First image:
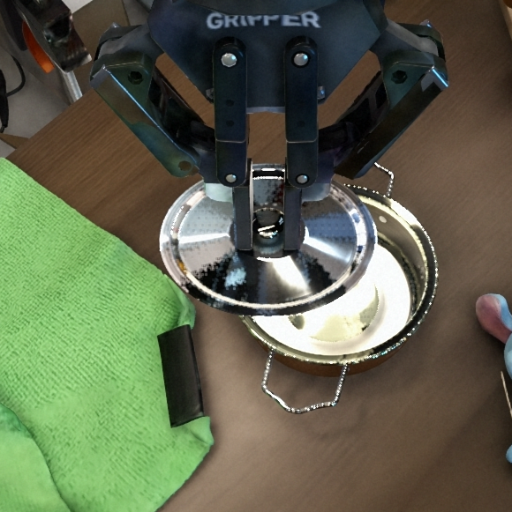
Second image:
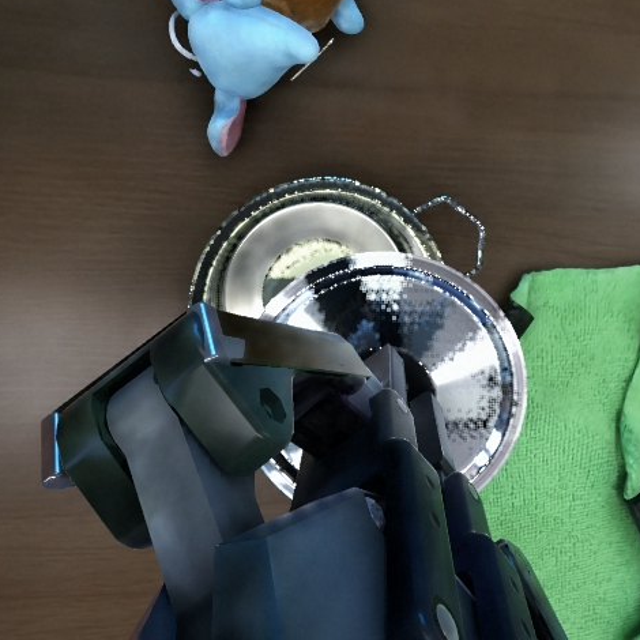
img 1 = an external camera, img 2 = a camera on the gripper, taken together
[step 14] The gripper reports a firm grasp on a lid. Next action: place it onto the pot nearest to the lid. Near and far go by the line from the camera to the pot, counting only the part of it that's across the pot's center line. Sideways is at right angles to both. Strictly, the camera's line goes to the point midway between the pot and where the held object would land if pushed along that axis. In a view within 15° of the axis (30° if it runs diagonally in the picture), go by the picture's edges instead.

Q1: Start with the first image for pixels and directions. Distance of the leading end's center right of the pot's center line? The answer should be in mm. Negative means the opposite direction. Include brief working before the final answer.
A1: Leading end at (267, 238), pot at (331, 269)
Gap along the axis ≈ 25.0 mm
Pushed straight on, it lands at (270, 266)
Its miss has a component of 61.1 px left
Scale that way ≈ 2.1 px/mm
Offset = 61.1 / 2.1 = 29.1 mm
So: -29.1

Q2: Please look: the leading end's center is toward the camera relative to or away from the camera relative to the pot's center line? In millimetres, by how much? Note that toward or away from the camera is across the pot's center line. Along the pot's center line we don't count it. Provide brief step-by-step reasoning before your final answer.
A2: The first image: leading end at (267, 238), pot at (331, 269)
The second image: leading end at (382, 391), pot at (326, 308)
Let g be the gap along the axis, d the offset away from the first image's camera, and s the offset to the right in the first image
s ≈ -29.1 mm
In the first image it looks 13.7 mm out along the axis: 0.51 g + 0.86 d + 0.06 s = 13.7
In the second image it looks 4.1 mm across the axis (right is positive): -0.97 d - 0.25 s = 4.1
Solving: g = 24.8 mm, d = 3.3 mm
So: away, 3.3 mm

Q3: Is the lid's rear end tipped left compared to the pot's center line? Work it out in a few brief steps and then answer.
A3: Leading end at (267, 238)
10 mm back along its center line: (267, 222)
If it were straight, that would be at (266, 226)
The difference has a component of 1.1 px right
At about 2.24 px/mm, that's 1.1 / 2.24 = 0.5 mm
Its rear end leans asin(0.5 / 10) = 3° that way, so its leading end points left
So: no

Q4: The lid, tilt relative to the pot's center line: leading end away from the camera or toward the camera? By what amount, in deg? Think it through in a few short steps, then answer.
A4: If it were straight, the lid would be seen about 32° from end-on
It's seen about 45° from end-on
Its rear end leans 45 - 32 = 13° away from the camera, so its leading end points toward the camera
So: toward, 13 degrees
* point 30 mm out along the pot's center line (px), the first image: (332, 235)
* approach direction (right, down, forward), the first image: [0.10, 0.44, 0.89]
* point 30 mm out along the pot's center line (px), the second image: (336, 327)
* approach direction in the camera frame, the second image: [-0.22, -0.01, 0.98]
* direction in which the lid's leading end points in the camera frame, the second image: [-0.02, -0.12, 0.99]
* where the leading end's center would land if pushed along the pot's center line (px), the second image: (368, 367)

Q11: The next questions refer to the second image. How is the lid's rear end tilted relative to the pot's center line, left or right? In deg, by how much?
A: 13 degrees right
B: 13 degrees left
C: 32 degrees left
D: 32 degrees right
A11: B
